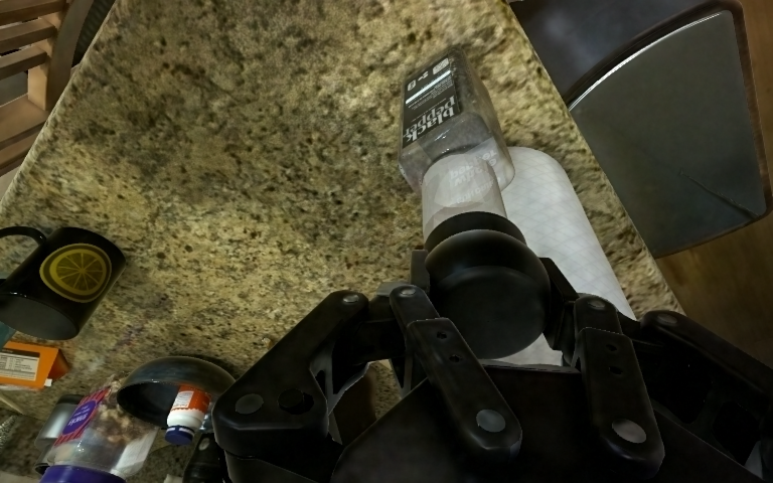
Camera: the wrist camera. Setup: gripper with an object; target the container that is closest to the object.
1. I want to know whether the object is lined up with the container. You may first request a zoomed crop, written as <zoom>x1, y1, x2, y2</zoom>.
<zoom>350, 150, 600, 400</zoom>
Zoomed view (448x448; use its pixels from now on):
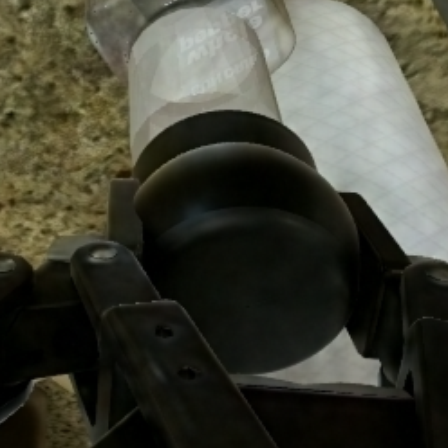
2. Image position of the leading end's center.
(221, 191)
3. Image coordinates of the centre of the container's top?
(207, 152)
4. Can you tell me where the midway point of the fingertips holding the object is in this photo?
(224, 215)
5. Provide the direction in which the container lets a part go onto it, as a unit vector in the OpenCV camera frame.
[0.05, -0.69, 0.72]
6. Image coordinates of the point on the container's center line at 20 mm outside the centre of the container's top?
(215, 205)
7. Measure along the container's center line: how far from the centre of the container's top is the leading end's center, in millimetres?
15 mm
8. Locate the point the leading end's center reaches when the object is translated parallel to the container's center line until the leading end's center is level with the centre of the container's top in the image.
(215, 152)
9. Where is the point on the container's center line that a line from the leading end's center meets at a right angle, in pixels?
(213, 190)
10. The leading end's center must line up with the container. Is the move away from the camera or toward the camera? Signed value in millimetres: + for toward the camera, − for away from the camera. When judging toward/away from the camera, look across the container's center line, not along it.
1
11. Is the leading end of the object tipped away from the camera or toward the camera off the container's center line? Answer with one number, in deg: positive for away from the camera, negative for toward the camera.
12
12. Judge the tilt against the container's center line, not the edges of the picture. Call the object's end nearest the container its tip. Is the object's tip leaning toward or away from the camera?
It's leaning away from the camera.
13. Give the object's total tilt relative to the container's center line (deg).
12°
